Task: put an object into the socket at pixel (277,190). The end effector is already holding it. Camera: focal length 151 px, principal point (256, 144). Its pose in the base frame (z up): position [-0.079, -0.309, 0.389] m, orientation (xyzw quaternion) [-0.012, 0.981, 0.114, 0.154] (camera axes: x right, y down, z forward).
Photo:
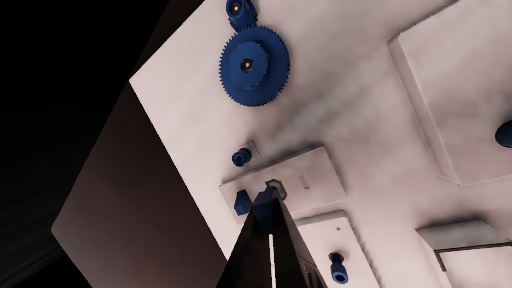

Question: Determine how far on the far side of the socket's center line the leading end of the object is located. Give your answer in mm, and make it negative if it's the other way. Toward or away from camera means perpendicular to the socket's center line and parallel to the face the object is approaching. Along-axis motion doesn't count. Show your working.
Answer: Leading end at (275, 195), socket at (277, 190)
Gap along the axis ≈ 28.4 mm
Pushed straight in, it lands at (280, 179)
Its miss has a component of 11.6 px to the near side
Scale that way ≈ 0.94 px/mm
Offset = 11.6 / 0.94 = 12.3 mm
Final answer: -12.3

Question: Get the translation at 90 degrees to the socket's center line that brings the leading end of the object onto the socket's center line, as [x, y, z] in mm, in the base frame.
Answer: [3.3, 12.0, 0.0]

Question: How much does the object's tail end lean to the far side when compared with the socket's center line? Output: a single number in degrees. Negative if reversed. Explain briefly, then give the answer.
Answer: Leading end at (275, 195)
20 mm back along its center line: (268, 212)
If it were straight, that would be at (269, 212)
The difference has a component of 0.5 px to the far side
At about 1.3 px/mm, that's 0.5 / 1.3 = 0.4 mm
Its tail end leans asin(0.4 / 20) = 1° that way, so its leading end points to the near side
Final answer: +1

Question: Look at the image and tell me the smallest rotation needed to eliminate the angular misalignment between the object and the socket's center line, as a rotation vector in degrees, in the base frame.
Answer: [1, -1, 0]

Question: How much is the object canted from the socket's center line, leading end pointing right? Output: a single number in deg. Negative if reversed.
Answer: +1

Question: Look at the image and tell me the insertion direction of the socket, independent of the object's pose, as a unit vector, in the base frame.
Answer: [0.00, 0.00, -1.00]

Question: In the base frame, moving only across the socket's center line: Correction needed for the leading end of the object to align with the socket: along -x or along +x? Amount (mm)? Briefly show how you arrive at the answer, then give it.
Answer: Move right ≈ 0.1 mm, along [-0.96, 0.27, 0.00]
Move to the far side ≈ 12.4 mm, along [0.27, 0.96, 0.00]
x: 0.1 × -0.96 + 12.4 × 0.27 = 3.3 mm
Final answer: +x, 3.3 mm
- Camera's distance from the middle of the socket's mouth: 15.3 cm
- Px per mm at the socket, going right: 1.1
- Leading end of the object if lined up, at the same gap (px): (270, 208)
